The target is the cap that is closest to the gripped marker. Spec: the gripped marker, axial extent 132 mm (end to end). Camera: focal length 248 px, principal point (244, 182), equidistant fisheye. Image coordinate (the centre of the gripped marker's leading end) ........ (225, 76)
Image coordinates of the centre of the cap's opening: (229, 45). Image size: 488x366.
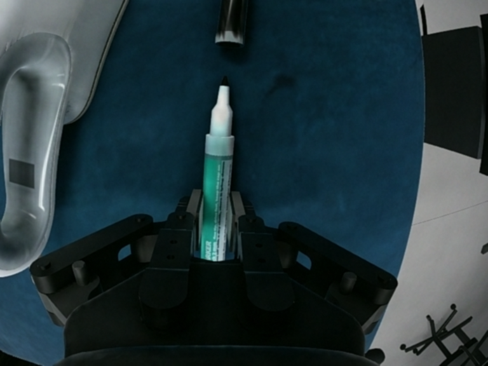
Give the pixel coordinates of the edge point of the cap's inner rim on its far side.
(229, 47)
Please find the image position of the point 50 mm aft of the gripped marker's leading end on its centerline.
(218, 162)
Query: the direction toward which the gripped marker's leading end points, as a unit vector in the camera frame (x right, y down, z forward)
[0.09, -0.95, -0.29]
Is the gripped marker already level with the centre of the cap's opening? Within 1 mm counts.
No
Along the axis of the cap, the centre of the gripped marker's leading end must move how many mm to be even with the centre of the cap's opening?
17.7 mm
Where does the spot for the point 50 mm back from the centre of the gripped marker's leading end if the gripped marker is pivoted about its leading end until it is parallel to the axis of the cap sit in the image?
(218, 162)
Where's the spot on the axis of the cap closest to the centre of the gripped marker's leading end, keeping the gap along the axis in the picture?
(226, 75)
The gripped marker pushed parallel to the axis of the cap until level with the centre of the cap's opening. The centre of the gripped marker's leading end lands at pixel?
(228, 45)
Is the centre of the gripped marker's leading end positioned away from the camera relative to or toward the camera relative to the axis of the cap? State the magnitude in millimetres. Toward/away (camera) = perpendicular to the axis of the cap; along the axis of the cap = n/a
Hard to tell from this view: probably between 6.0 mm toward and 5.0 mm away. A closer look or another angle would help.
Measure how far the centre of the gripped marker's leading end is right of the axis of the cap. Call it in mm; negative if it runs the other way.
-0.4
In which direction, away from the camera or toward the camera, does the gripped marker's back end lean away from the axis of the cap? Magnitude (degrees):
Toward, 1 degree
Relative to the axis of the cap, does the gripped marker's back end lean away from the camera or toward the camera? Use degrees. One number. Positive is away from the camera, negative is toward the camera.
-1
